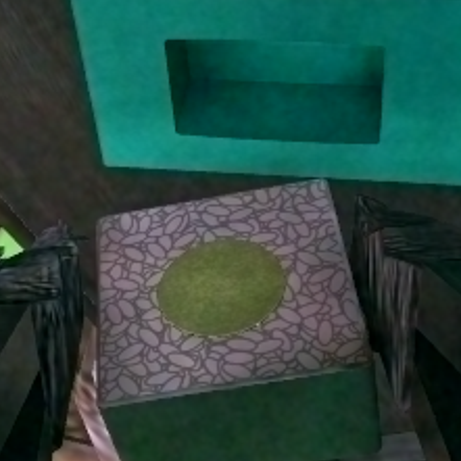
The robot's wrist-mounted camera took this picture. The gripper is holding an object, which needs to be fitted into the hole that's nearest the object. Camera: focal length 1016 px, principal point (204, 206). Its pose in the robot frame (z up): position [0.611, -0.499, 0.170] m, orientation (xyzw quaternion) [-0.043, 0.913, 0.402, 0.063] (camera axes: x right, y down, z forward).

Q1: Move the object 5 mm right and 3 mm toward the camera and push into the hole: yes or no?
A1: No. Tilt the object's back end 12.1° left and 5.1° away from the camera, pivoting on its leading end. Roll it 5.7° clockwise, as seen from its back end. Then make that move, and slide it straight in.
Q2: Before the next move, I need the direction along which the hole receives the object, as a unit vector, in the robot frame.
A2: [0.00, 0.00, -1.00]
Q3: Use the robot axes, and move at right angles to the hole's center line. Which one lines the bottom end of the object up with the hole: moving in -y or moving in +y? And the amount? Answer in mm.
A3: -y, 3 mm
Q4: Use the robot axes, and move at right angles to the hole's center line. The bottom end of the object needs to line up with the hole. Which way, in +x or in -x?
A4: -x
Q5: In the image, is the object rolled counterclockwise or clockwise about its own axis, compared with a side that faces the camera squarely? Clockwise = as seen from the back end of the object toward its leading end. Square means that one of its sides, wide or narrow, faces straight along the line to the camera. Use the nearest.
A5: Counterclockwise
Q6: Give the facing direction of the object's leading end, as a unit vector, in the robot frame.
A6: [0.22, 0.07, -0.97]
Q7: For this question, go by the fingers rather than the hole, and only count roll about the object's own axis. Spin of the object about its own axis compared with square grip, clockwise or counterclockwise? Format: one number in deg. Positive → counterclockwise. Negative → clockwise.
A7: 8.2
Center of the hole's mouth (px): (274, 93)
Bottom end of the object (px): (221, 240)
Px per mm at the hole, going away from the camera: 4.1
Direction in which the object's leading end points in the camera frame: [-0.07, -0.69, 0.72]
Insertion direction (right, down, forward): [0.15, -0.73, 0.67]
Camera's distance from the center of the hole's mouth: 18.8 cm
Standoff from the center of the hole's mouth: 35 mm
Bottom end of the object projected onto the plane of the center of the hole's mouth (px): (246, 100)
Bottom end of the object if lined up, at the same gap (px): (252, 233)
